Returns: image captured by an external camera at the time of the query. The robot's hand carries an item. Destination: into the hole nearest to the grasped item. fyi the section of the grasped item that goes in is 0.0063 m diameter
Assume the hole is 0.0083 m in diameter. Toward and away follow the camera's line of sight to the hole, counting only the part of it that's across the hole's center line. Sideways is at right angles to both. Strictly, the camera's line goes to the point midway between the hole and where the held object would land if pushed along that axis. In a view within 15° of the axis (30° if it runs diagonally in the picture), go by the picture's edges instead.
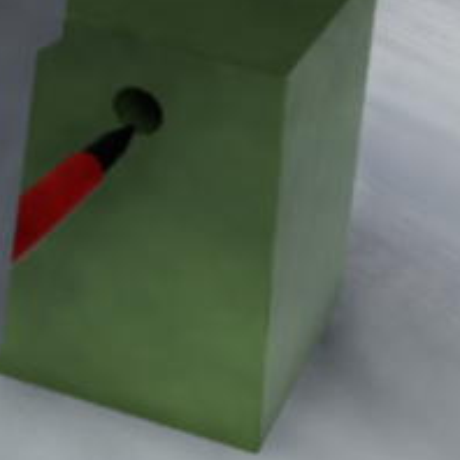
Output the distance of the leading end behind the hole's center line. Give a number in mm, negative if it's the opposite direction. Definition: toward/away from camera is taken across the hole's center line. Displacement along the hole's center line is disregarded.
2
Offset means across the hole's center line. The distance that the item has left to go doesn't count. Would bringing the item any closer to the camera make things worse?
No
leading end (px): (132,128)
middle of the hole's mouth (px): (138,111)
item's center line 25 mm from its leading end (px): (33,214)
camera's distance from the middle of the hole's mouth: 18.3 cm
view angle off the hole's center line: 41 deg
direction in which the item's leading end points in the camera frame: [0.34, -0.50, 0.80]
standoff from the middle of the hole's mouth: 2 mm
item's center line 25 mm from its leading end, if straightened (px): (45,218)
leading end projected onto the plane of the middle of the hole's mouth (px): (137,123)
